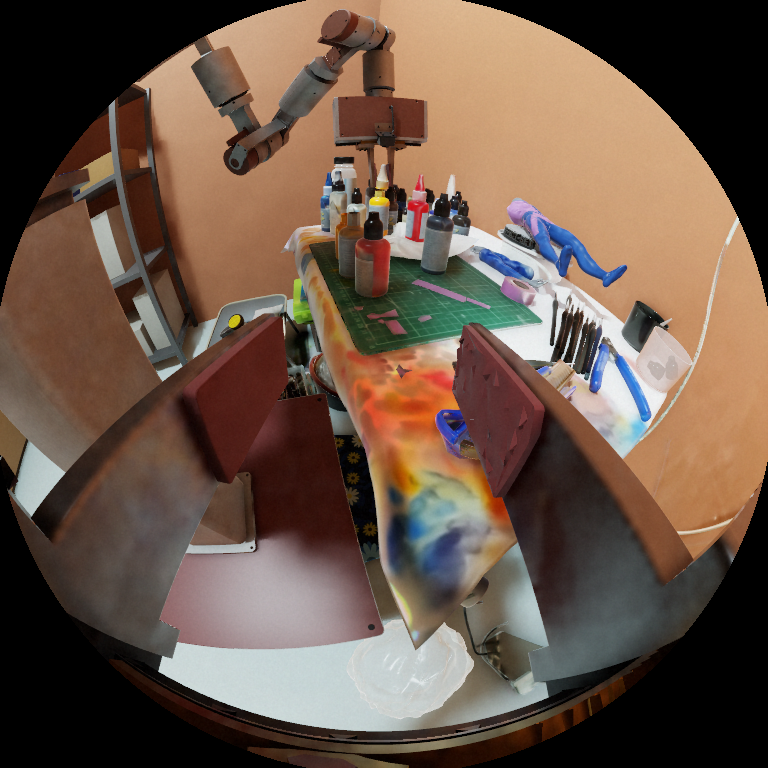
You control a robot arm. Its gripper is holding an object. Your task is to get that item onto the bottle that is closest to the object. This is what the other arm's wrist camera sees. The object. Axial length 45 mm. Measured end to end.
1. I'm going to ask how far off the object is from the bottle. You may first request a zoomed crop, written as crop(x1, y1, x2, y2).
crop(340, 130, 440, 230)
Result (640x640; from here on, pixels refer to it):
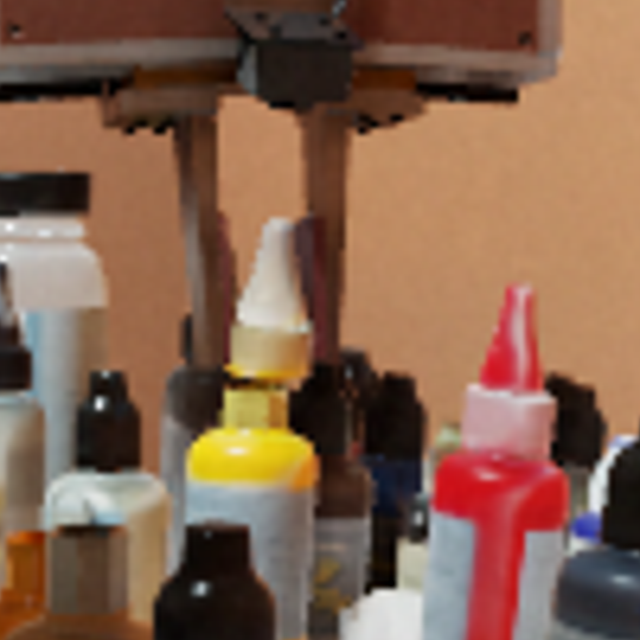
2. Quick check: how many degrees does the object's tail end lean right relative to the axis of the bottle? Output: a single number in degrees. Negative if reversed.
1.7
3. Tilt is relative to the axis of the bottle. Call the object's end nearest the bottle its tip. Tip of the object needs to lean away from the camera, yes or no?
No
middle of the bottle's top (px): (256, 389)
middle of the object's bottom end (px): (266, 370)
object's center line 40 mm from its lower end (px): (278, 238)
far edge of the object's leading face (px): (267, 361)
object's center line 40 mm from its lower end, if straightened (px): (274, 235)
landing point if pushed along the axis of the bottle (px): (265, 386)
